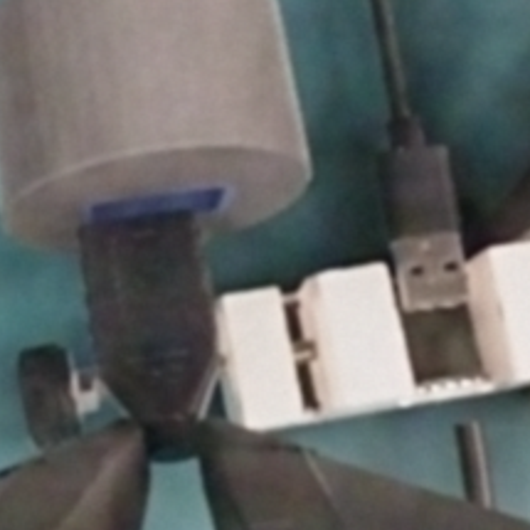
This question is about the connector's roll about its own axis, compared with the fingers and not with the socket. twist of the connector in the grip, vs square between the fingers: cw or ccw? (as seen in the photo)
cw

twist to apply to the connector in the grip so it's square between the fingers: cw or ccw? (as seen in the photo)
ccw

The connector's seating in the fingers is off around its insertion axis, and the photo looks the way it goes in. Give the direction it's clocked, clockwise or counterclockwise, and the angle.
clockwise, 4°

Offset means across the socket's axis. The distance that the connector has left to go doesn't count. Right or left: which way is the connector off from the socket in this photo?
It's off to the left.

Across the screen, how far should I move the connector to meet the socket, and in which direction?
3.6 mm to the right

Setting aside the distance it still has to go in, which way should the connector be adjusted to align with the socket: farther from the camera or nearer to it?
Nearer

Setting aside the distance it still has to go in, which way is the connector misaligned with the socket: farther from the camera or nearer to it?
Farther

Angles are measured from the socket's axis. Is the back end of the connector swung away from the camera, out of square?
No

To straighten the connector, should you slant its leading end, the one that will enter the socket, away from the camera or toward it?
toward

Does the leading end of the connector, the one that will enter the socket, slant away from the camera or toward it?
away
